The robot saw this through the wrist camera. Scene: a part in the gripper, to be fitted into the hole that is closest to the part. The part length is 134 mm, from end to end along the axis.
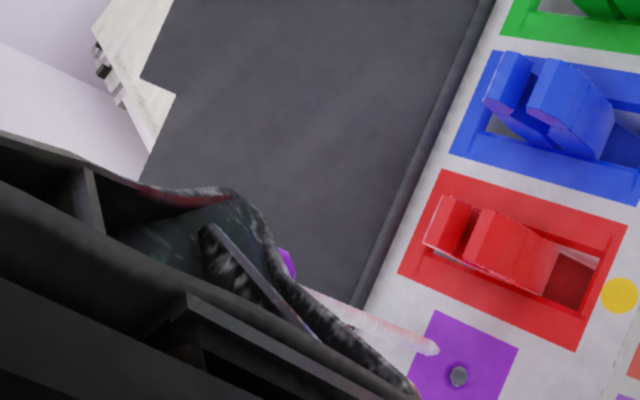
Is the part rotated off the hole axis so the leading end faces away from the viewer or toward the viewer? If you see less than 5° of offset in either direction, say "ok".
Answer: Toward
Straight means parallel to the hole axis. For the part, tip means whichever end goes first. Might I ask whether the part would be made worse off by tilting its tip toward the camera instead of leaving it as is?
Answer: Yes
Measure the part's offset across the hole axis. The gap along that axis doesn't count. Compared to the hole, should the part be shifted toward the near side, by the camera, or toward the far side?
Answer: Toward the far side, 1.2 mm.
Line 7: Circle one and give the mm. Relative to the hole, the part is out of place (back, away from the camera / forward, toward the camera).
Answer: Forward, toward the camera, 1.2 mm
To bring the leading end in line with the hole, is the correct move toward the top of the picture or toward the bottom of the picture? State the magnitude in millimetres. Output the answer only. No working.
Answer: 6.0 mm down
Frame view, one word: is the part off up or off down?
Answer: up
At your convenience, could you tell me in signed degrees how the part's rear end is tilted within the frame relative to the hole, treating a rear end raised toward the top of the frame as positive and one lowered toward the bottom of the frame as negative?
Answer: +3.8°
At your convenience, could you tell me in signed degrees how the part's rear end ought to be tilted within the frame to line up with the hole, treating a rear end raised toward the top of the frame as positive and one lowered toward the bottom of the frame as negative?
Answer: -3.8°
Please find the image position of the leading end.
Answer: (436, 350)
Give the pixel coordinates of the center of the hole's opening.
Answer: (454, 375)
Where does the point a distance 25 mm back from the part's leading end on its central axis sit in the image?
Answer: (385, 329)
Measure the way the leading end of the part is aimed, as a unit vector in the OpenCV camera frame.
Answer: [0.70, 0.37, 0.61]
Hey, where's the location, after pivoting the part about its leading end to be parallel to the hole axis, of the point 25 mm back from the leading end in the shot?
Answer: (393, 337)
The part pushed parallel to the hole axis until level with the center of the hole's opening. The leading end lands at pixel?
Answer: (462, 358)
